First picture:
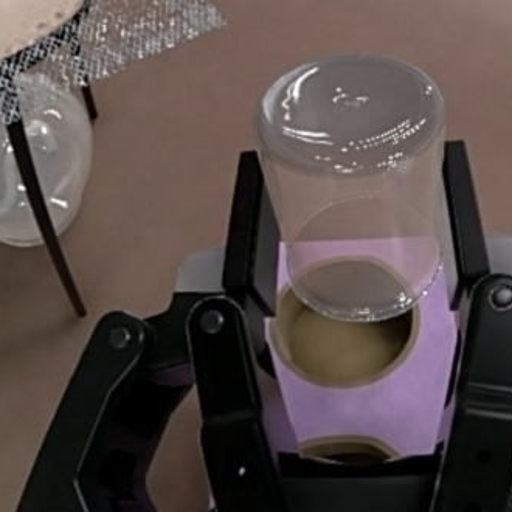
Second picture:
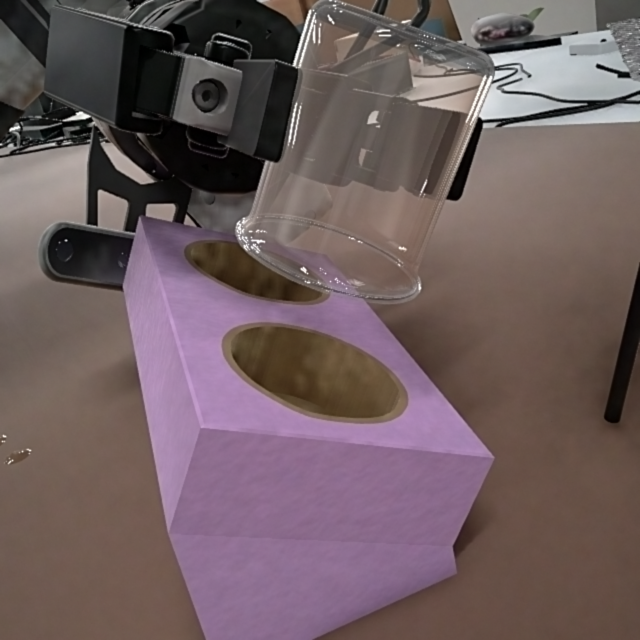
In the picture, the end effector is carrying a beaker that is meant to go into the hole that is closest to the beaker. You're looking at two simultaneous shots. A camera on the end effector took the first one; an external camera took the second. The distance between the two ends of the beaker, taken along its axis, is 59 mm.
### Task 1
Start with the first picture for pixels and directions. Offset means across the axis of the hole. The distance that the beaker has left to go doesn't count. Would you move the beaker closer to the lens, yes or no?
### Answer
Yes
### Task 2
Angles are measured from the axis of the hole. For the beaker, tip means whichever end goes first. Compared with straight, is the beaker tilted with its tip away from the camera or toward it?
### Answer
It's tilted with its tip toward the camera.
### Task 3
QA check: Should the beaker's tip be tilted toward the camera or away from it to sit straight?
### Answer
The tip should be tilted 2° away from the camera.
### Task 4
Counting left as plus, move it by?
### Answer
11 mm
